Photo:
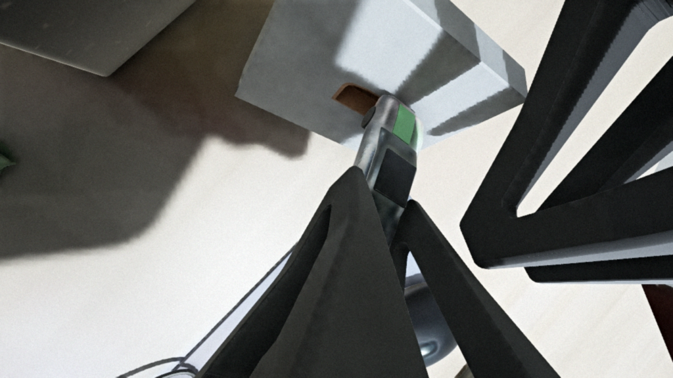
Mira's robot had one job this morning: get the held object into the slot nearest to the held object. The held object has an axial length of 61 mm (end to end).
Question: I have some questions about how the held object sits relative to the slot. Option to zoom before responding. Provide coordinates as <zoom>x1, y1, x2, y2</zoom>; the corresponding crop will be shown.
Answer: <zoom>250, 0, 510, 260</zoom>
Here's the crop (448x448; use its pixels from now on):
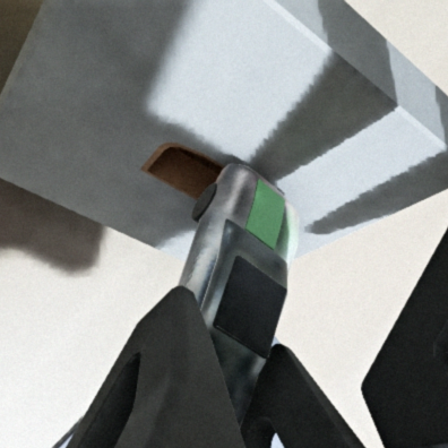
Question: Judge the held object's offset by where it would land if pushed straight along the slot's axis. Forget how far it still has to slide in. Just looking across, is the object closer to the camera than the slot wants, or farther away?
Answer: closer
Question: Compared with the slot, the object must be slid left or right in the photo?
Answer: Left
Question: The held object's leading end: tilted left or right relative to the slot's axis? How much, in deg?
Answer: Right, 12°
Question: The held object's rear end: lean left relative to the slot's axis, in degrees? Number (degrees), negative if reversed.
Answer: 12
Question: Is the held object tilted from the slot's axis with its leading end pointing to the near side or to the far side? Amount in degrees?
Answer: Far side, 1°
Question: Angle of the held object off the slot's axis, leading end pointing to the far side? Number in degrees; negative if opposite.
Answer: 1
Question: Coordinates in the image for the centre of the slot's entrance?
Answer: [204, 180]
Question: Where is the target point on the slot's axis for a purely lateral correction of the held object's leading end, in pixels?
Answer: [203, 185]
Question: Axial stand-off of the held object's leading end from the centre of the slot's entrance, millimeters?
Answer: 1.4 mm
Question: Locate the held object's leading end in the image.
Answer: [263, 185]
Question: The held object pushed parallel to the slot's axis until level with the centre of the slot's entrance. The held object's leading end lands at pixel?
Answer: [263, 180]
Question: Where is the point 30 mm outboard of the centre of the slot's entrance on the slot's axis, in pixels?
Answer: [190, 295]
